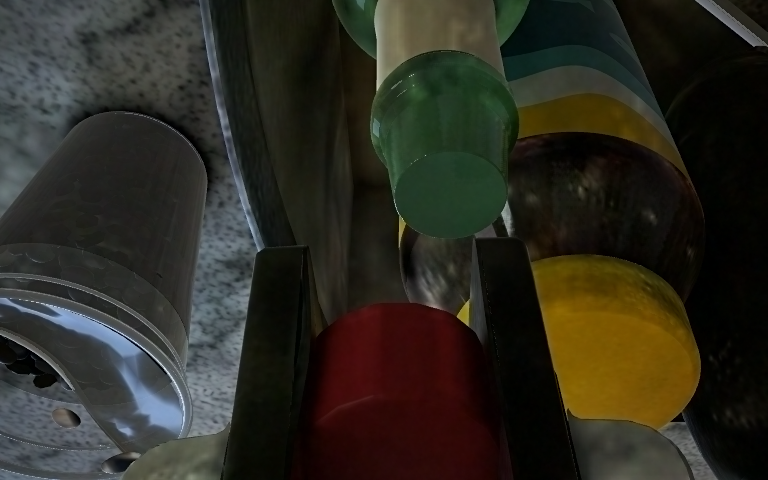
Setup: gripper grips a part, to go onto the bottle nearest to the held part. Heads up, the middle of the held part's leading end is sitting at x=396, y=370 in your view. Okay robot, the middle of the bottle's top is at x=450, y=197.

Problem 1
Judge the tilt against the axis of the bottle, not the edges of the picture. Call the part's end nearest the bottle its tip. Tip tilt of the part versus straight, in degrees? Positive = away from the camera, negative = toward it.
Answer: +4°
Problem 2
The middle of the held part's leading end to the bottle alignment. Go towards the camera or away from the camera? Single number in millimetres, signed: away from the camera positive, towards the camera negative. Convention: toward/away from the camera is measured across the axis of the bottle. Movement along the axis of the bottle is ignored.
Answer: -1.1
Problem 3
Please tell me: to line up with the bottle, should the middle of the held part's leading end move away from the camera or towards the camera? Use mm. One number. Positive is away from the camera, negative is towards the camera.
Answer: -1.1
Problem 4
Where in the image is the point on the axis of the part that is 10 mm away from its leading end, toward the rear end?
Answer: x=398, y=433
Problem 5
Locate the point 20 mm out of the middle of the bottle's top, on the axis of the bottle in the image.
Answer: x=457, y=288
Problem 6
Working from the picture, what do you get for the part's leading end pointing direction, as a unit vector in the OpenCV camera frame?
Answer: [-0.01, -0.61, 0.80]
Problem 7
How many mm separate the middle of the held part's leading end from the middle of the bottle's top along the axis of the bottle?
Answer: 32.9 mm
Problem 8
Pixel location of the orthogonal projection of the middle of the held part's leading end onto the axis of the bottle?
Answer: x=463, y=362
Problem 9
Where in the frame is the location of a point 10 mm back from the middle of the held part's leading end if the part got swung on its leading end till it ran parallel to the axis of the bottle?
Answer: x=396, y=437
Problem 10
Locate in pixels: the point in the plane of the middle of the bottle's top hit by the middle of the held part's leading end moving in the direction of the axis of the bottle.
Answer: x=397, y=204
